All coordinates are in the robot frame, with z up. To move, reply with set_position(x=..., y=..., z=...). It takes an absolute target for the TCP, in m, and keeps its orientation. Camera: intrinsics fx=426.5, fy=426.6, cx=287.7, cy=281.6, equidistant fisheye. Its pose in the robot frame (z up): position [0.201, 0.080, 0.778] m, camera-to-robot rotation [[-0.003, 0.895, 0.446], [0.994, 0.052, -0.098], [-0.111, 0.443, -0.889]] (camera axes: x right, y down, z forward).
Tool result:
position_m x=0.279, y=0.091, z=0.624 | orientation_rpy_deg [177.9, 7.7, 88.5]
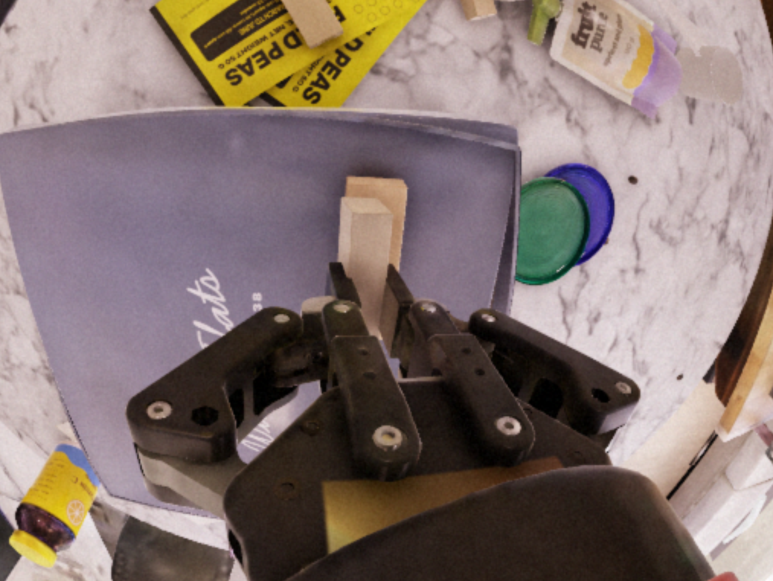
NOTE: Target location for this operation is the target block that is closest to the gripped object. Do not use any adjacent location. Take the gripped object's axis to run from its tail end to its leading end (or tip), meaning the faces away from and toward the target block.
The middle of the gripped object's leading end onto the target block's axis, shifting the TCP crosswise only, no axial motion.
set_position(x=0.275, y=0.099, z=0.624)
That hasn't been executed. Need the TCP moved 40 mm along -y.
set_position(x=0.279, y=0.051, z=0.624)
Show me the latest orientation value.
[177.9, 7.7, 88.5]
